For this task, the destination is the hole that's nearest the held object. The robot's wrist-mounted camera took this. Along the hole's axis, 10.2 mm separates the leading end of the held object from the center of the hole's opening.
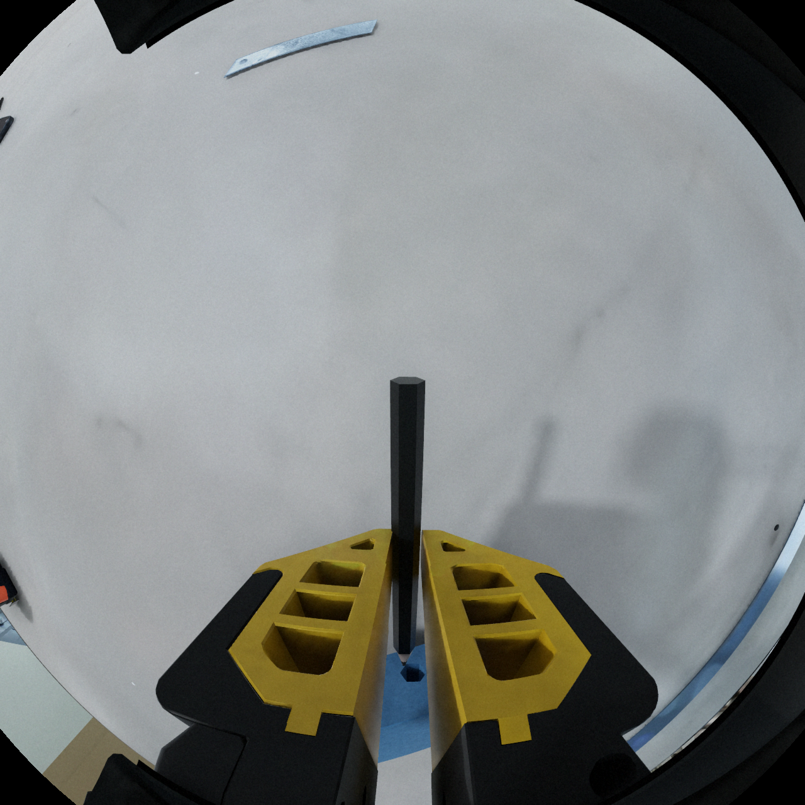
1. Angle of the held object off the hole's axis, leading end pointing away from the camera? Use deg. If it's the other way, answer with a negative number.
0
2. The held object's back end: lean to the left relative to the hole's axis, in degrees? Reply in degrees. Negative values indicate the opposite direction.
-1
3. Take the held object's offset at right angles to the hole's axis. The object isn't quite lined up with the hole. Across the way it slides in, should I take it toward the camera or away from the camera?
away
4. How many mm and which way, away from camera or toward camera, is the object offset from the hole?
2.3 mm toward the camera.
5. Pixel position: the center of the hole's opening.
[413, 672]
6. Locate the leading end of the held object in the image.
[403, 664]
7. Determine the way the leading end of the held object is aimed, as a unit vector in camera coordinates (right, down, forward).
[-0.01, 0.95, 0.30]
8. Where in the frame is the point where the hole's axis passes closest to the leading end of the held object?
[413, 660]
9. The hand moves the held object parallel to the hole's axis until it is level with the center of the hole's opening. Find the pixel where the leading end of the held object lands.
[404, 677]
